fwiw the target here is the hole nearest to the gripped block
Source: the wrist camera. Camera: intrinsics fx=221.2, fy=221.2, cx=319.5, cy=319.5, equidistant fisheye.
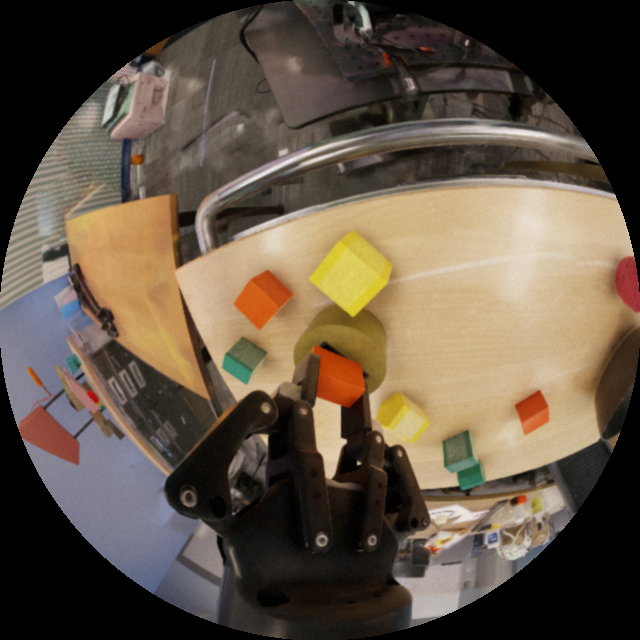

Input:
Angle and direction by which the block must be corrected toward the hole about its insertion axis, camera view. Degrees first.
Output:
9° clockwise

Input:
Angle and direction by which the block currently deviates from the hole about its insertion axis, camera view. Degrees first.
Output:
9° counterclockwise

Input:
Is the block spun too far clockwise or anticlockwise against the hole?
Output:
anticlockwise

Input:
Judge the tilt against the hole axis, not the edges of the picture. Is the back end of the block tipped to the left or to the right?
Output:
right

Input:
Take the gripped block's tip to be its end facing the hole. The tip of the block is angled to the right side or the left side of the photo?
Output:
It is angled to the left side.

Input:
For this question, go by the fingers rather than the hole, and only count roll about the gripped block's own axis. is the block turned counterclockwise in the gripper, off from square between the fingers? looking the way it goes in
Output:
yes

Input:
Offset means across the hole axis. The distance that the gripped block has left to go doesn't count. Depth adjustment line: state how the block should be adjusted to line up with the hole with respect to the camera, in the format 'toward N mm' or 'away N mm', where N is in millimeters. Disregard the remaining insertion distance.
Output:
away 6.1 mm

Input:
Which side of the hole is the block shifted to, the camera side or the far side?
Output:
The camera side, 6.1 mm.

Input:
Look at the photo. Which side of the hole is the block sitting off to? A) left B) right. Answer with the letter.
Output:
A

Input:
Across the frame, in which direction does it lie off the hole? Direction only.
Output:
left

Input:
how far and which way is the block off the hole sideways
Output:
4.7 mm left
